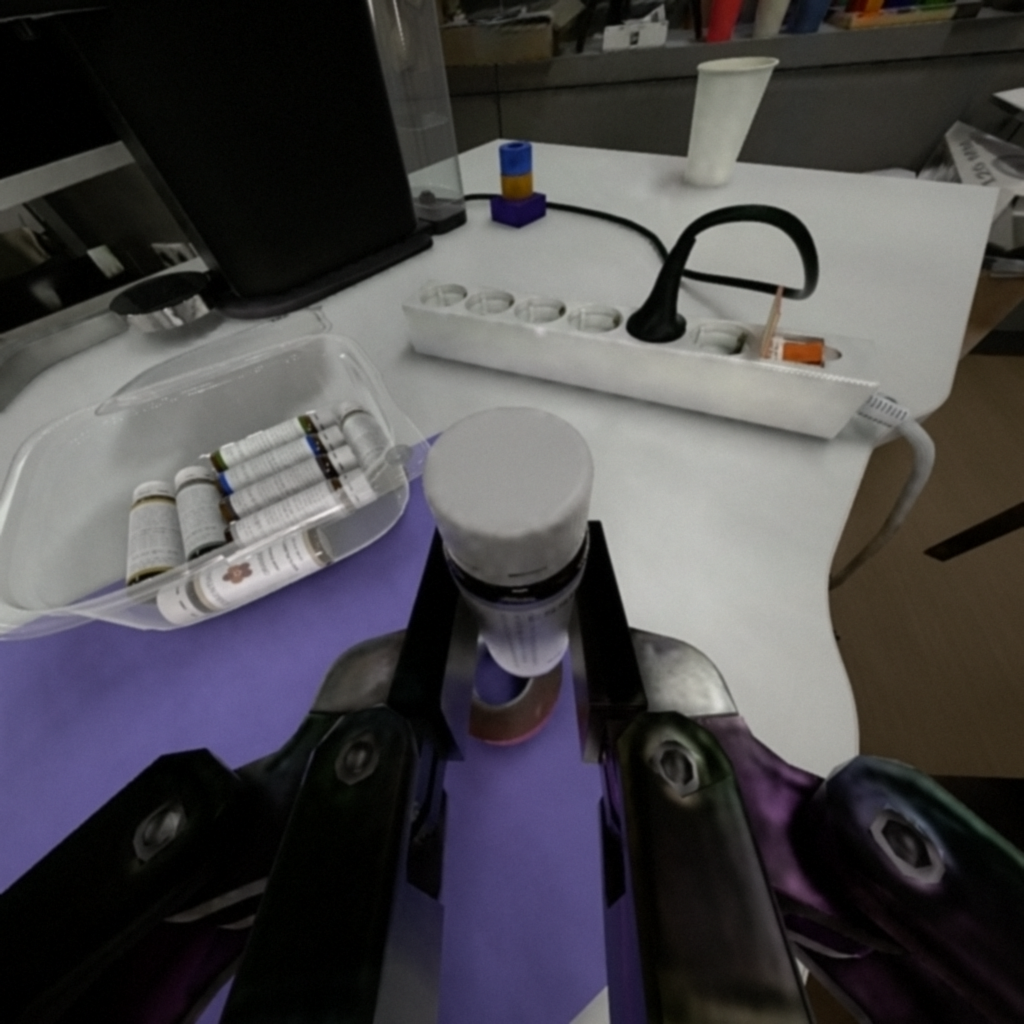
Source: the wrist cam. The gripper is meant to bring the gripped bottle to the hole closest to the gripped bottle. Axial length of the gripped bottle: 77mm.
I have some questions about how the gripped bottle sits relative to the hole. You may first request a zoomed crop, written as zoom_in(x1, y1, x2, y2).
zoom_in(370, 430, 720, 780)
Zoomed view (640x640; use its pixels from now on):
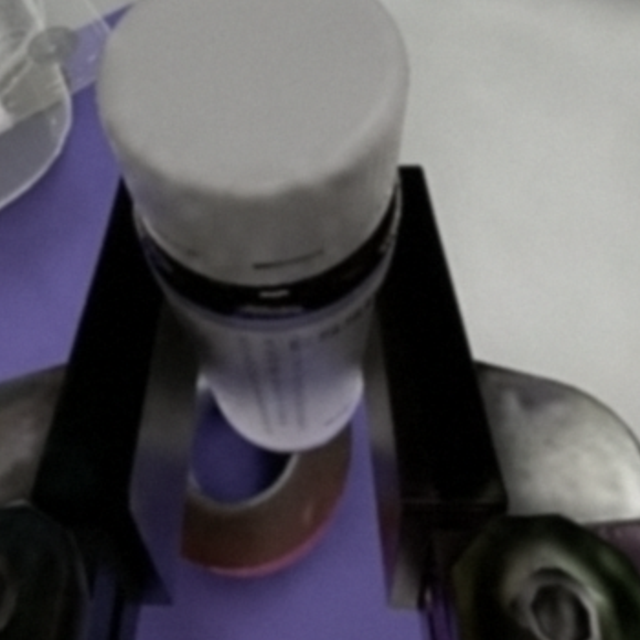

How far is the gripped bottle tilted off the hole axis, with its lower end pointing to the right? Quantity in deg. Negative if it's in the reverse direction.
0

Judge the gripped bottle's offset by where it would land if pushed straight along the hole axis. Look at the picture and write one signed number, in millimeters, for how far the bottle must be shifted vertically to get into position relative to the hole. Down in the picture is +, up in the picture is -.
-0.7 mm
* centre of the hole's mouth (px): [235, 432]
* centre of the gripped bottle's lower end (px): [288, 377]
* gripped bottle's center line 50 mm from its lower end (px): [271, 237]
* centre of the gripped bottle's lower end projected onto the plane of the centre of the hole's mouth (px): [295, 435]
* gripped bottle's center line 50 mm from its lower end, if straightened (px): [271, 236]
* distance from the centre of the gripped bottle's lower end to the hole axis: 13.1 mm
